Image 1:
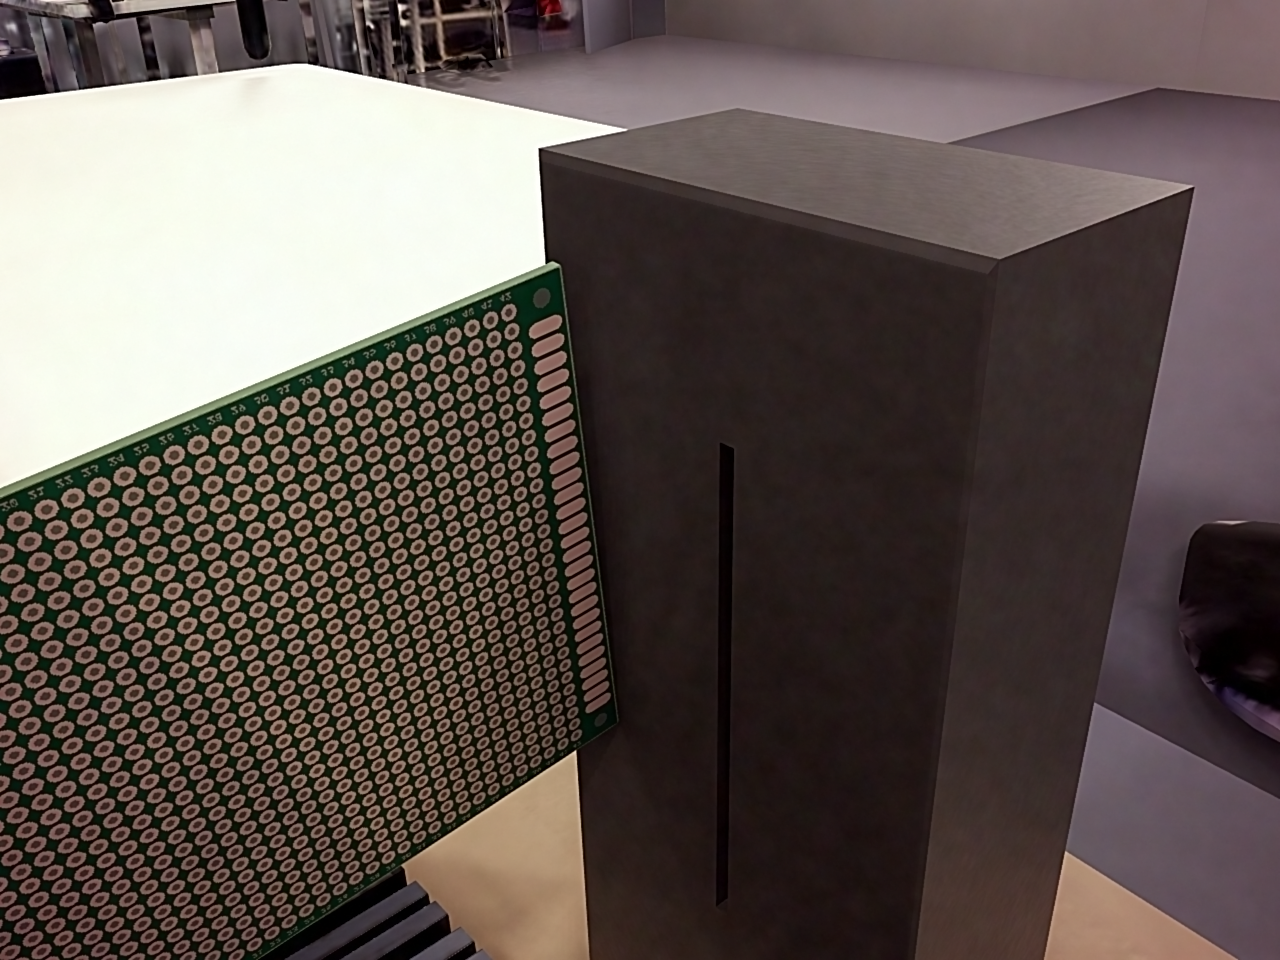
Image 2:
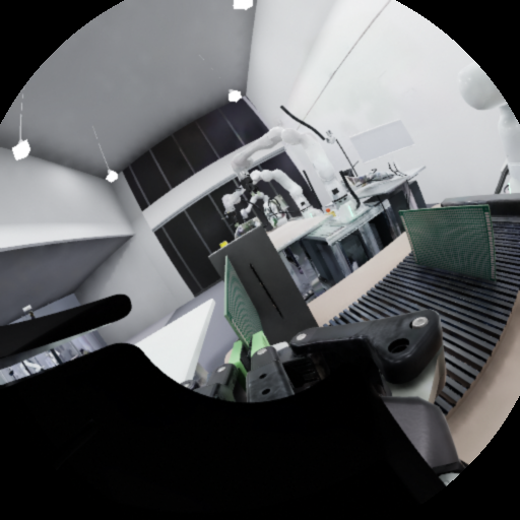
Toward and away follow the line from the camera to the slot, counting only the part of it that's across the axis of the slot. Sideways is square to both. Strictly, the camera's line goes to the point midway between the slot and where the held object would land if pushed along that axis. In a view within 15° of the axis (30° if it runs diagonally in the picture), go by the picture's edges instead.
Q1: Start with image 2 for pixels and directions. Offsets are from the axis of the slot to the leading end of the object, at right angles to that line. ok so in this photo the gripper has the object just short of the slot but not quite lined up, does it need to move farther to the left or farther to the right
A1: farther to the right
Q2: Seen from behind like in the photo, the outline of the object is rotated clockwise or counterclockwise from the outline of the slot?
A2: clockwise
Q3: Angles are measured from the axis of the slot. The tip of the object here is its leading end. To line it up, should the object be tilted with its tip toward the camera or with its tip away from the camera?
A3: Tilt it 8° with its tip away from the camera.
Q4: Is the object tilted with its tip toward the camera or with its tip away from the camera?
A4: It's tilted 8° with its tip toward the camera.
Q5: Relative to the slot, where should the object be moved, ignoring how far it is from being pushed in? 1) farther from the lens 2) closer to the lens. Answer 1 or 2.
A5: 1
